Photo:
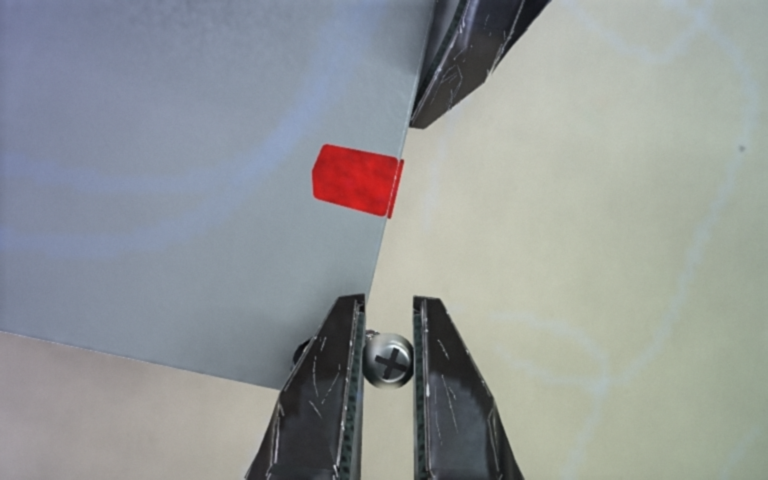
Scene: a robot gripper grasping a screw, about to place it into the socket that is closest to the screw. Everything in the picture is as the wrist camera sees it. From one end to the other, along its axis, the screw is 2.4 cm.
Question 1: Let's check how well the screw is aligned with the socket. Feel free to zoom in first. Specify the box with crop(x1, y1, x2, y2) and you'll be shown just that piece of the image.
crop(240, 230, 480, 470)
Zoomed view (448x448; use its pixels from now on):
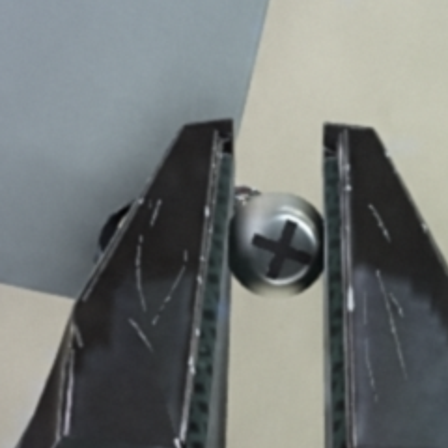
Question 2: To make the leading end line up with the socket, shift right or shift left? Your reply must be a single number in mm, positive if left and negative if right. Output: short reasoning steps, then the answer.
Leading end at x=240, y=209, socket at x=146, y=250
Gap along the axis ≈ 1.5 mm
Pushed straight in, it lands at x=238, y=207
Its miss has a component of 91.6 px right
Scale that way ≈ 12.01 px/mm
Offset = 91.6 / 12.01 = 7.6 mm
So: 7.6
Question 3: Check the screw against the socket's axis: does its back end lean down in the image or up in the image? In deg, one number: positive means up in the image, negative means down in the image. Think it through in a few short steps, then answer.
Leading end at x=240, y=209
20 mm back along its center line: x=273, y=241
If it were straight, that would be at x=271, y=243
The difference has a component of 1.4 px up in the image
At about 14.32 px/mm, that's 1.4 / 14.32 = 0.1 mm
Its back end leans asin(0.1 / 20) = 0° that way
So: 0
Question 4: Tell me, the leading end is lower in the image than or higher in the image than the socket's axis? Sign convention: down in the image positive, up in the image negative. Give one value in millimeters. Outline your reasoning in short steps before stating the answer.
Leading end at x=240, y=209, socket at x=146, y=250
Gap along the axis ≈ 1.5 mm
Pushed straight in, it lands at x=238, y=207
Its miss has a component of 42.3 px up in the image
Scale that way ≈ 12.03 px/mm
Offset = 42.3 / 12.03 = 3.5 mm
So: -3.5
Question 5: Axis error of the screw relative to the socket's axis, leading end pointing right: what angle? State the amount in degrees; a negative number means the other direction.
0
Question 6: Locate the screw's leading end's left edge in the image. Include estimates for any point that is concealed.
x=214, y=209
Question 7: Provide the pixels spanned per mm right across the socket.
12.1
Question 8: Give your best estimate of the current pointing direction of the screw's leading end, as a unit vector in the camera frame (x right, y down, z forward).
[-0.13, 0.01, 0.99]
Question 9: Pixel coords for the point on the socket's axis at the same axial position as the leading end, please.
x=147, y=253
